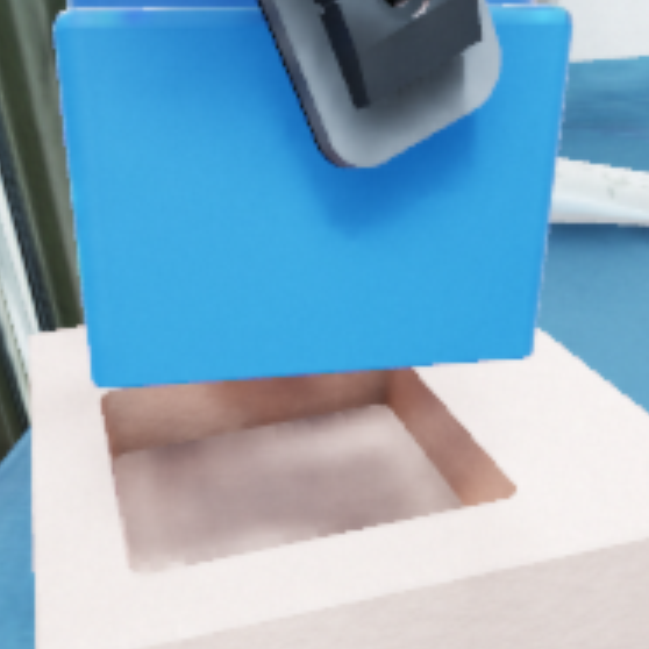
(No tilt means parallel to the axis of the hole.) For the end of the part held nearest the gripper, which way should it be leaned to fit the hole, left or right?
left
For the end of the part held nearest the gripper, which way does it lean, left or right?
right
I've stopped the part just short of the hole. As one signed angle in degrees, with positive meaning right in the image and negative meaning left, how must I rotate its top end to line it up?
-4°
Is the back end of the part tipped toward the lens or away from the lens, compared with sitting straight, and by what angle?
Away from the lens, 14°
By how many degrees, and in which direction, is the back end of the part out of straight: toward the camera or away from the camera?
14°, away from the camera
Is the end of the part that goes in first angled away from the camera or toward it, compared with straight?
toward
